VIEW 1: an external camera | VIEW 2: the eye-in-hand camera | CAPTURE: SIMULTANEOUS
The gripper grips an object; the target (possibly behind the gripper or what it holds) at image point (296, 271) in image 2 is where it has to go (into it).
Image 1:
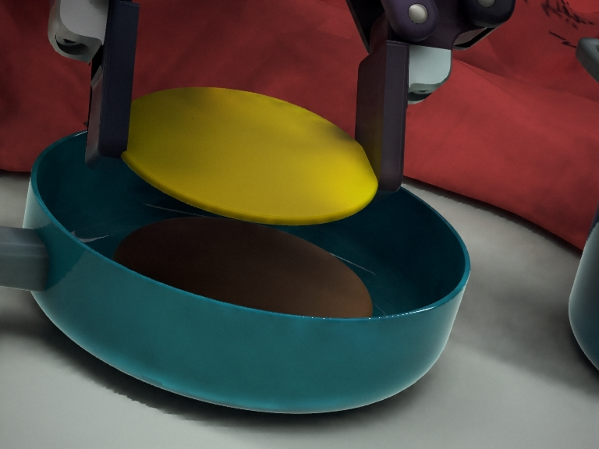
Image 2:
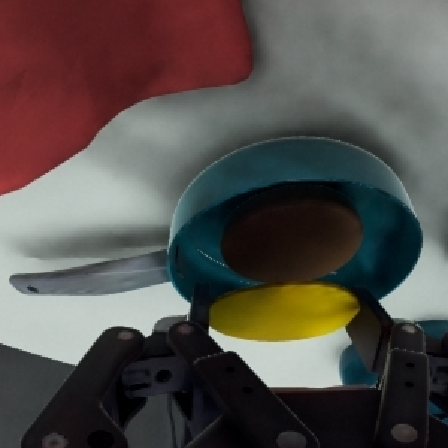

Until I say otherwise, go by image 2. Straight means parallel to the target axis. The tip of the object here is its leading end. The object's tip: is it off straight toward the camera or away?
Toward, by 4°.
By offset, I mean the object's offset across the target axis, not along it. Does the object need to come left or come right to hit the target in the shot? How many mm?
Right, 7.8 mm
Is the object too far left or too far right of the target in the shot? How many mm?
Left, 7.8 mm
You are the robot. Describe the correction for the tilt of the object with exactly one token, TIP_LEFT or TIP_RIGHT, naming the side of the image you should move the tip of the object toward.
TIP_LEFT
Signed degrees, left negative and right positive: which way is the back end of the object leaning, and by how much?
-2°
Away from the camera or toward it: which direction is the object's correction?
Toward the camera.
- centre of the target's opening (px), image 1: (252,212)
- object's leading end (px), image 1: (245,156)
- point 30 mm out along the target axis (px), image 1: (279,103)
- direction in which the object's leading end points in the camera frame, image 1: [-0.23, 0.85, 0.47]
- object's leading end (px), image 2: (282,313)
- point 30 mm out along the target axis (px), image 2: (303,335)
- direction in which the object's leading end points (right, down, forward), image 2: [0.04, -0.83, 0.55]
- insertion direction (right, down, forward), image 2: [0.04, -0.79, 0.62]
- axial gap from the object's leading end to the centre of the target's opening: 17.2 mm
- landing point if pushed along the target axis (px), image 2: (279,278)
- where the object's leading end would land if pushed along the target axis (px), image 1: (230,219)
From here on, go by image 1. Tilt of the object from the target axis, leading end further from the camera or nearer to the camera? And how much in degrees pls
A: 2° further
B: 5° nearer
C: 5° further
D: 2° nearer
C
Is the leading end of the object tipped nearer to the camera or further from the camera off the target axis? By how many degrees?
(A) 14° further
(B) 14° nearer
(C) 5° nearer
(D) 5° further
D
